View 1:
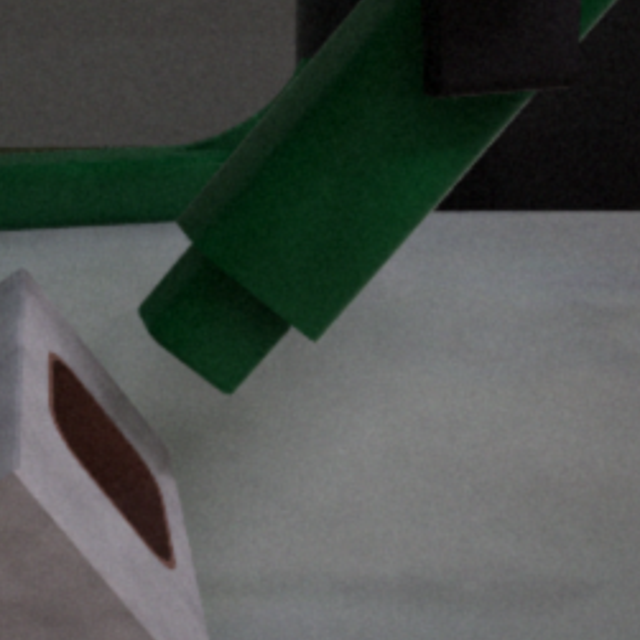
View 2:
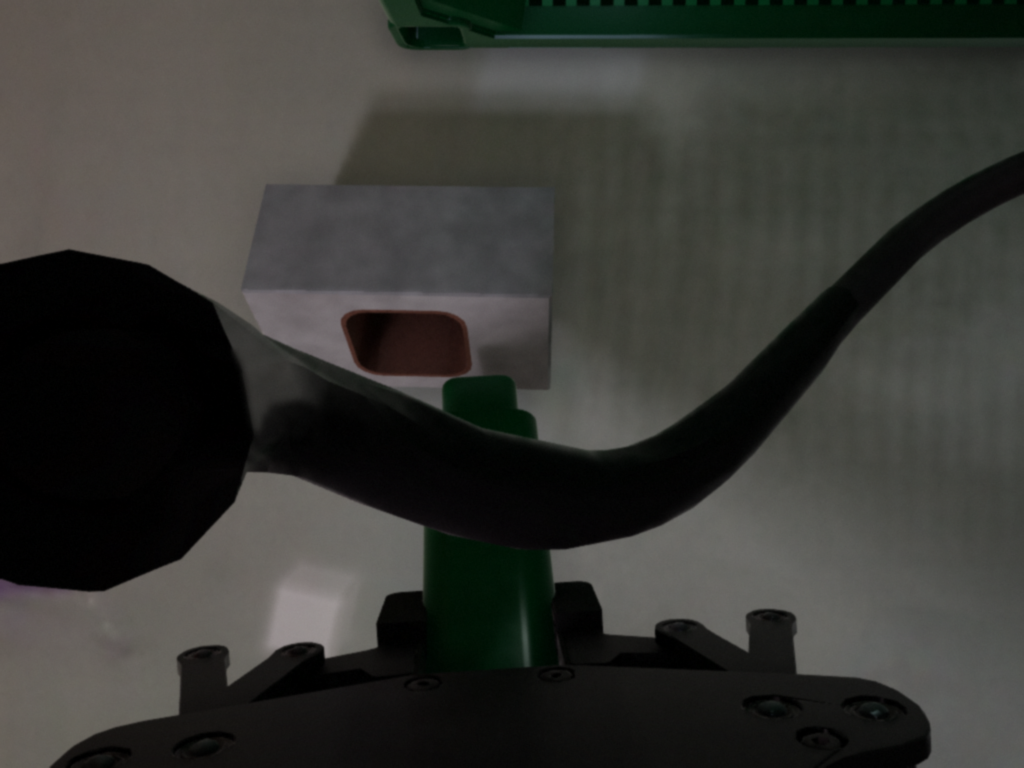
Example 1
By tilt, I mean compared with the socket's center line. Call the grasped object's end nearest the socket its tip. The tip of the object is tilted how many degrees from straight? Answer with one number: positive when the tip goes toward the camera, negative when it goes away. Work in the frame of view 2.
-15°

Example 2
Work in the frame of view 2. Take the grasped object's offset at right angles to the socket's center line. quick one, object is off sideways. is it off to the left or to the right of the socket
to the right

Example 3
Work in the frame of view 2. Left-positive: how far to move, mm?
17.2 mm

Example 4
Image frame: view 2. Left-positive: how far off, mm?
-17.2 mm

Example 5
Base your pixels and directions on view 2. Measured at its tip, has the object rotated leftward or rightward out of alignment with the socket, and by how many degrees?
Leftward, 4°
